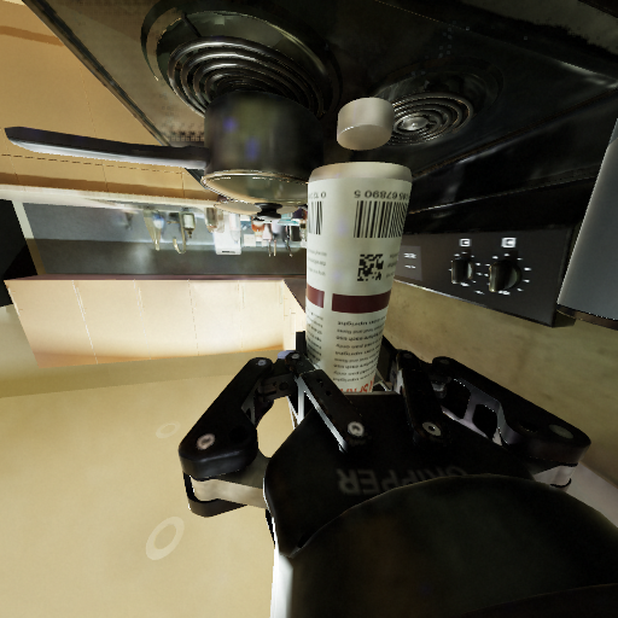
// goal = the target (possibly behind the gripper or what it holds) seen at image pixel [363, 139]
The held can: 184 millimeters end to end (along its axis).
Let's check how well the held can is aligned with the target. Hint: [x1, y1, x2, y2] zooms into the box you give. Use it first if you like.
[230, 80, 530, 380]
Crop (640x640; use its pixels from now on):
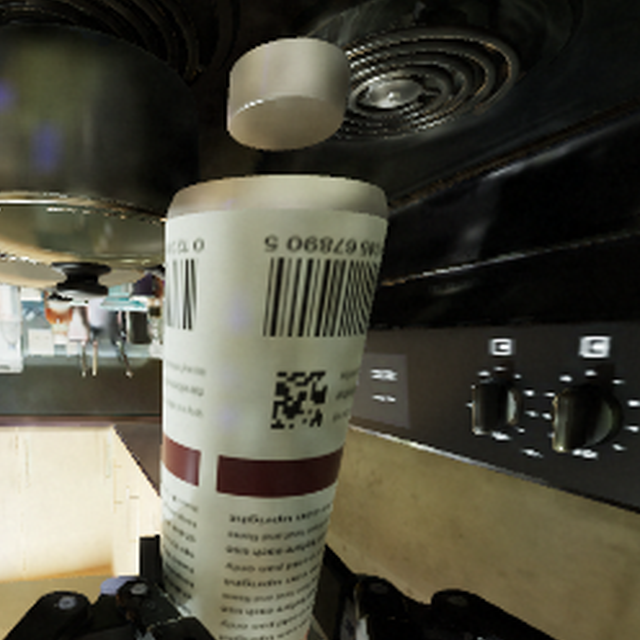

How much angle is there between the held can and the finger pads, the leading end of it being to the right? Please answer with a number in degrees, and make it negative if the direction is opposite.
0

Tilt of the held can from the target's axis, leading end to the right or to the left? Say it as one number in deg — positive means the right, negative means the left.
1

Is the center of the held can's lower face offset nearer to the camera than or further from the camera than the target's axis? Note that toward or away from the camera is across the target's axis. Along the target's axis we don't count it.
Further

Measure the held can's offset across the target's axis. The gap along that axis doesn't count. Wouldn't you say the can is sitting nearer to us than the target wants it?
No

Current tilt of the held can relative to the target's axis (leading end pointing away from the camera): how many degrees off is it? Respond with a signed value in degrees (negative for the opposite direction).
-7

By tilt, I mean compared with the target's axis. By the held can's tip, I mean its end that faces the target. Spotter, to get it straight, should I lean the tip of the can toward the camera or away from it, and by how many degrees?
Away from the camera, 7°
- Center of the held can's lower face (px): (275, 197)
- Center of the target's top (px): (283, 127)
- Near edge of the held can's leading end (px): (277, 173)
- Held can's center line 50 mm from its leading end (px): (254, 400)
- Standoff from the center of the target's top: 13.2 mm
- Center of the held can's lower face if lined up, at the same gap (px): (277, 194)
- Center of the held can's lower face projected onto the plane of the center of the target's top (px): (281, 133)
